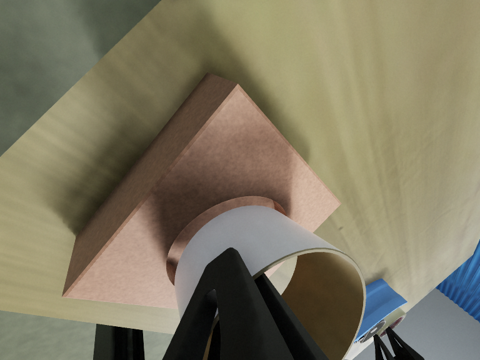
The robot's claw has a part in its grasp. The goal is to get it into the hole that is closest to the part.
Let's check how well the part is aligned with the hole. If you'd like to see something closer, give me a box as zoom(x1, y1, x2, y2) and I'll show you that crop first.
zoom(100, 150, 310, 360)
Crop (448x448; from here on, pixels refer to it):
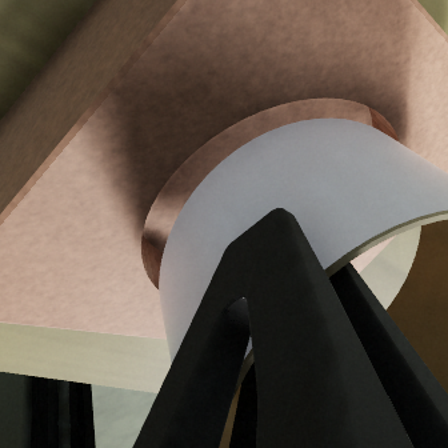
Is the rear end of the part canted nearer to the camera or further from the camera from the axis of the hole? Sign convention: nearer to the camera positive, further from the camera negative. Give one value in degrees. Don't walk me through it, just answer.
17
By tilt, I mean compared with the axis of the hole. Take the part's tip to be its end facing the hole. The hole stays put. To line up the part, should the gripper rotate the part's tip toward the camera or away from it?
Rotate the tip 17° toward the camera.
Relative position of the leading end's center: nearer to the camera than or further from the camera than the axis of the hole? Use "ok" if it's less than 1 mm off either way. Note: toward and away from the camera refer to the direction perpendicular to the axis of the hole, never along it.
Further
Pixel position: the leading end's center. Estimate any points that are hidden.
x=308, y=255
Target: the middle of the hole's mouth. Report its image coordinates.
x=285, y=214
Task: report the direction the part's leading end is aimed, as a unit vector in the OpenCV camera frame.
[-0.39, -0.22, 0.89]
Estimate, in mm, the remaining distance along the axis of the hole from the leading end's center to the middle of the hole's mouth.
13 mm
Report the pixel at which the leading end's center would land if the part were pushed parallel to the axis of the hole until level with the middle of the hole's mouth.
x=289, y=220
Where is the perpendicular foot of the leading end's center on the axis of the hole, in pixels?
x=303, y=248
